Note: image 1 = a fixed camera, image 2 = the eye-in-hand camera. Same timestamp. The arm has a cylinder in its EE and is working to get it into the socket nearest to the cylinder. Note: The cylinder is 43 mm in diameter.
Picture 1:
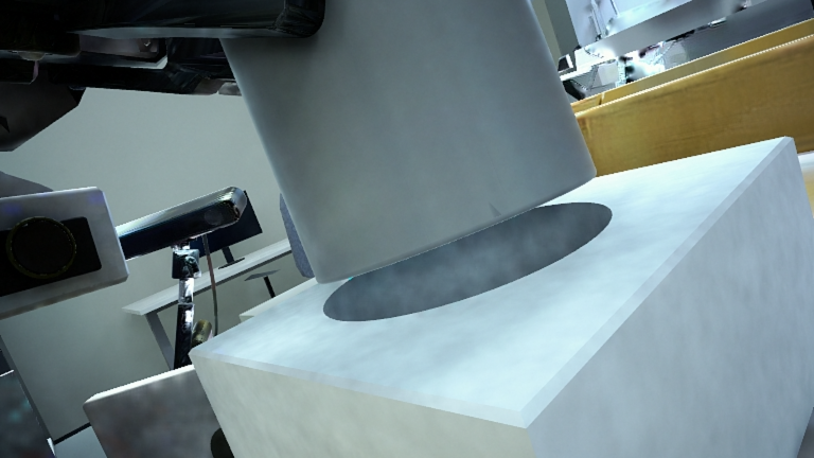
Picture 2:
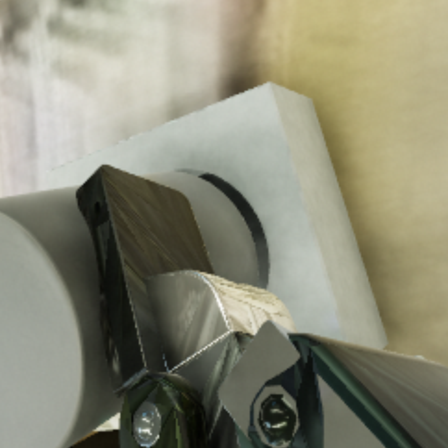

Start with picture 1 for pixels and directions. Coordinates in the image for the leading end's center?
(454, 229)
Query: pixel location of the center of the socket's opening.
(460, 253)
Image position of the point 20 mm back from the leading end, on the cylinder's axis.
(404, 104)
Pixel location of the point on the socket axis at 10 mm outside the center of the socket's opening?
(438, 191)
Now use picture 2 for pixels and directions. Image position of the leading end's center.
(175, 259)
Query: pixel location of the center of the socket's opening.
(184, 257)
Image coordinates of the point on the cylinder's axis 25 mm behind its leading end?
(114, 283)
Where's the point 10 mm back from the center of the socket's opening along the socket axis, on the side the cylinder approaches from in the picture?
(163, 261)
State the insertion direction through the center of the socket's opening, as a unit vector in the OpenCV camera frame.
[0.58, 0.06, 0.81]
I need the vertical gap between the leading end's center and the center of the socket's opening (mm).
4
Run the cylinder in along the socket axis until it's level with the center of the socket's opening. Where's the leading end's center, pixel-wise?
(183, 257)
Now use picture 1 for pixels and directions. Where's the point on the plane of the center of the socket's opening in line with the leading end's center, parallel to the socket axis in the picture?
(462, 253)
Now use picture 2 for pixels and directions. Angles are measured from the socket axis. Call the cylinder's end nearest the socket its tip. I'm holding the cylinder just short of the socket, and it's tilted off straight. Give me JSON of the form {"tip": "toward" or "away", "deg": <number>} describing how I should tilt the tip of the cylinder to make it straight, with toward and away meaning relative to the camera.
{"tip": "away", "deg": 3}
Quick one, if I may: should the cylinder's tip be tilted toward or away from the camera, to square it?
Away
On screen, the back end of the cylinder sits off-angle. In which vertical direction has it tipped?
Down
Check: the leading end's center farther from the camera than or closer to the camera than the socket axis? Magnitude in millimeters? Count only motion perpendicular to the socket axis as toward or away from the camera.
0 mm
